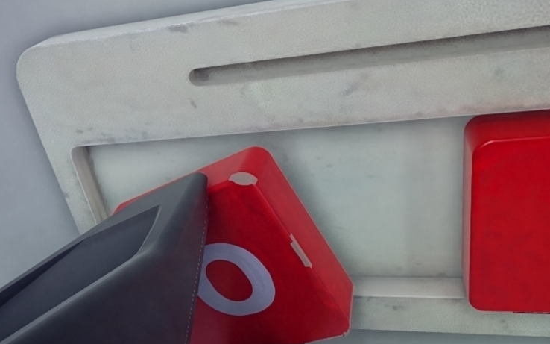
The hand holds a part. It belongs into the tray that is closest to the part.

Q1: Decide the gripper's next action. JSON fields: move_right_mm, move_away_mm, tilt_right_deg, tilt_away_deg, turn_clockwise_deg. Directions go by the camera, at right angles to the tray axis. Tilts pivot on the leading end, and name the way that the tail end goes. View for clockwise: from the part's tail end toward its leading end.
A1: {"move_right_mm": 4.0, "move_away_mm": -3.5, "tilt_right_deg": 1, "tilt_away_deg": -2, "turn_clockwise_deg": 21}

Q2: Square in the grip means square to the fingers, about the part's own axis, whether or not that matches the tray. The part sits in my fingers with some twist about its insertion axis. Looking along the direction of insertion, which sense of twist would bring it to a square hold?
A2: Clockwise

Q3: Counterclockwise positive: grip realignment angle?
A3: -6°

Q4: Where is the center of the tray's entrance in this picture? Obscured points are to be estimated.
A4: (266, 220)

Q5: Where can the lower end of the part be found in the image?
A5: (231, 247)

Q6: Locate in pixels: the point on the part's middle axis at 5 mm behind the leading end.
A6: (223, 267)

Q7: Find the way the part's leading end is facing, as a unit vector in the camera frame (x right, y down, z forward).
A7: [0.26, -0.52, 0.81]

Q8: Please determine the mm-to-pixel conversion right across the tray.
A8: 5.7

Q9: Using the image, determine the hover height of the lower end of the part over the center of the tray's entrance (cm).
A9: 0.62 cm

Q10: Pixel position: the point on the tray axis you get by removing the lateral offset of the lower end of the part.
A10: (259, 241)

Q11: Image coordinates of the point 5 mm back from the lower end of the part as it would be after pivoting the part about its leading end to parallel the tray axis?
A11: (224, 266)

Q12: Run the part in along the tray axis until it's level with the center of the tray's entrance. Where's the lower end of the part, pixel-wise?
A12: (240, 227)

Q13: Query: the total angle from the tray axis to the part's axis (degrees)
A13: 2°
